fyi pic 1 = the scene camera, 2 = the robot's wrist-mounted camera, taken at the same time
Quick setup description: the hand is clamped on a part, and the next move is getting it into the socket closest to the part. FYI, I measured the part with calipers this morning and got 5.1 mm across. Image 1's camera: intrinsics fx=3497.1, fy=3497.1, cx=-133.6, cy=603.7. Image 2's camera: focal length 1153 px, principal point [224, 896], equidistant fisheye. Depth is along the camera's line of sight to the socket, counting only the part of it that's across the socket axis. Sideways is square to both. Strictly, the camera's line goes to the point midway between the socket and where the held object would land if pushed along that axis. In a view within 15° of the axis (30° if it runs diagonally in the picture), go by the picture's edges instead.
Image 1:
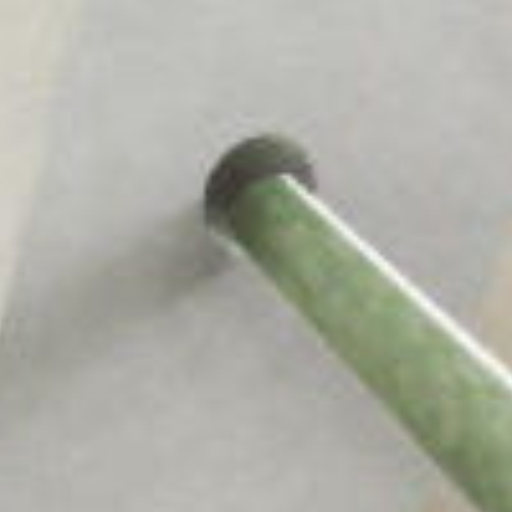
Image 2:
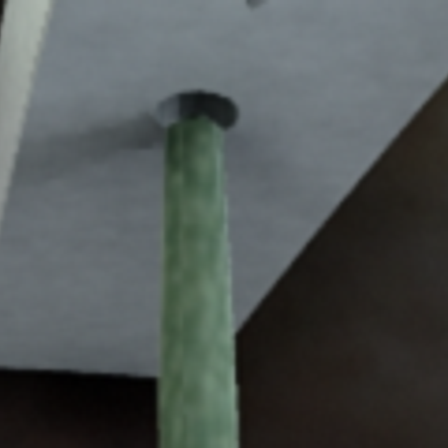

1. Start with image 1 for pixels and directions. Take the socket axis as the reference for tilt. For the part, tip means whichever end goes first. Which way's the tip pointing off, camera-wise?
Toward the camera.
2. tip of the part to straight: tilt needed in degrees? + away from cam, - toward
+7°
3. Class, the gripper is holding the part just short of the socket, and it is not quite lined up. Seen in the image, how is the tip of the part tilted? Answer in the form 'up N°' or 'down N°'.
up 7°
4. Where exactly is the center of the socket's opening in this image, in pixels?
[259, 195]
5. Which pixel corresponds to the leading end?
[256, 203]
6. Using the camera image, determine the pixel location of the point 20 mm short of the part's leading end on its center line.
[479, 427]
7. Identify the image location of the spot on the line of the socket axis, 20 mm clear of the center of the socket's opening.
[482, 349]
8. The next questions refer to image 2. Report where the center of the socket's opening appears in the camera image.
[196, 113]
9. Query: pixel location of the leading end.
[193, 119]
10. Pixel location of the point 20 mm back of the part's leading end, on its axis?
[197, 385]
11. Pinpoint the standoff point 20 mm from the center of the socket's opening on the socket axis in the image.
[194, 366]
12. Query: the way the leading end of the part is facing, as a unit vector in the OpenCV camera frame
[-0.02, -0.97, -0.25]
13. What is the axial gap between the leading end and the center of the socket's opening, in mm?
0.3 mm
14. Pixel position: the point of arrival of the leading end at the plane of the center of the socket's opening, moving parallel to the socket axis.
[193, 116]
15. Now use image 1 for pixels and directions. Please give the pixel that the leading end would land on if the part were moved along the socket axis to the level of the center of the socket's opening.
[253, 201]
